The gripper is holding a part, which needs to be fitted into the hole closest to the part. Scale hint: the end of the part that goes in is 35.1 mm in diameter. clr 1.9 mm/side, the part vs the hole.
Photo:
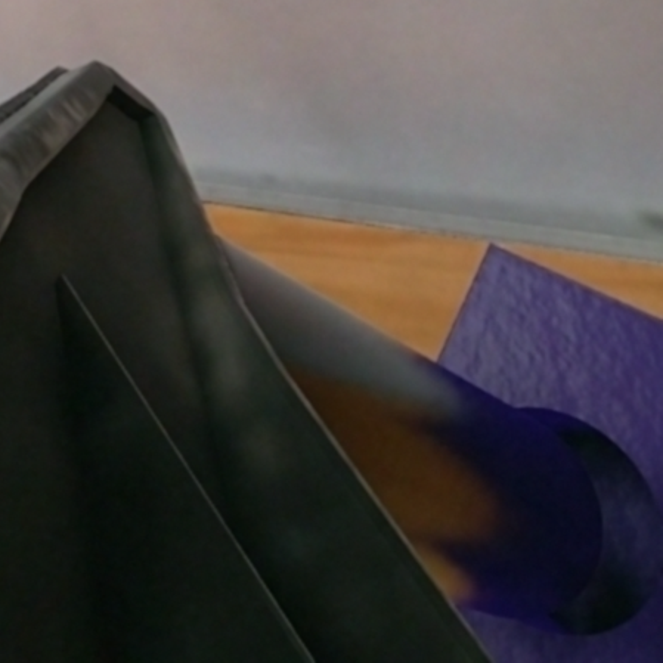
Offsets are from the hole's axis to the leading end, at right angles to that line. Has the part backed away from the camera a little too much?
Yes
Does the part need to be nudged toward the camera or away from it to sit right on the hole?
Toward it
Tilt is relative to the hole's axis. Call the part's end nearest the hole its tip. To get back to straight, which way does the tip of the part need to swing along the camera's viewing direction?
Away from the camera
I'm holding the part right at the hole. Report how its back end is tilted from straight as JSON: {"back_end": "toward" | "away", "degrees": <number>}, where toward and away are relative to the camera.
{"back_end": "away", "degrees": 2}
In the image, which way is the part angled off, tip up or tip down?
Tip down
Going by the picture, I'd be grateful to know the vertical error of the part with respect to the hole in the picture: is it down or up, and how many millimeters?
Down, 1.5 mm
